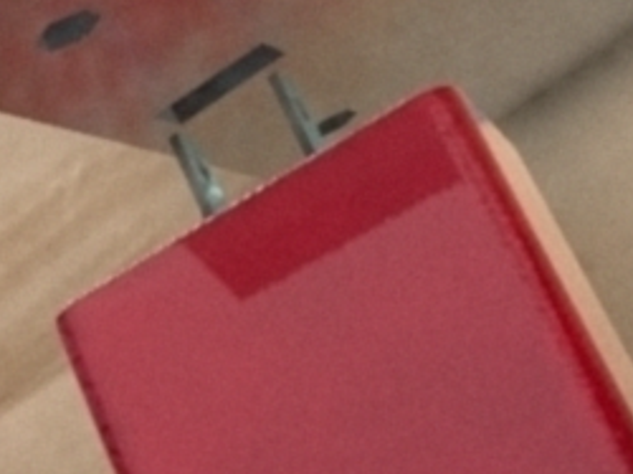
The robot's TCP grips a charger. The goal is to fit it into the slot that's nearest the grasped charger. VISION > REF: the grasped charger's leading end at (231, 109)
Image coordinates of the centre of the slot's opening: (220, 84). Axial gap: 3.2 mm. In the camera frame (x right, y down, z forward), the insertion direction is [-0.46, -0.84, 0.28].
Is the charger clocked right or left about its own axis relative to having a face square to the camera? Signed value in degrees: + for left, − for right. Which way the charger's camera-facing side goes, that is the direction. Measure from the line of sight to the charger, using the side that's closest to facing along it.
14

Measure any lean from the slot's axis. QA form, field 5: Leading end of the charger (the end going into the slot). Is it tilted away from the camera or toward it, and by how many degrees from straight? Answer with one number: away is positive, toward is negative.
9°

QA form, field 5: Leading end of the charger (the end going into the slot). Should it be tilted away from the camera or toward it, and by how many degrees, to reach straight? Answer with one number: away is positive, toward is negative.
-9°

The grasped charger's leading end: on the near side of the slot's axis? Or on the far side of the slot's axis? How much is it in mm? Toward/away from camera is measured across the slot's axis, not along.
Near side, 0.4 mm

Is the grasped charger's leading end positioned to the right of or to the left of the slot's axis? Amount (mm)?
Left, 0.2 mm

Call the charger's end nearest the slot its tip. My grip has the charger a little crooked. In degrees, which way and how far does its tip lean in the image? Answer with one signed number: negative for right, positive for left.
-3°

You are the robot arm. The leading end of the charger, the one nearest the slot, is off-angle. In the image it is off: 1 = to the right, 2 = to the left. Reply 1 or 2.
1

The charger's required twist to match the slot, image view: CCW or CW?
CCW

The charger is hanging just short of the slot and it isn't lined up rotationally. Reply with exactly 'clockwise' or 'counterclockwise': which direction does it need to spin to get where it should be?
counterclockwise
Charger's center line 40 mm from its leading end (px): (384, 433)
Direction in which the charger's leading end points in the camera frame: [-0.40, -0.81, 0.43]
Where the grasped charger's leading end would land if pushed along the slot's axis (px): (218, 84)
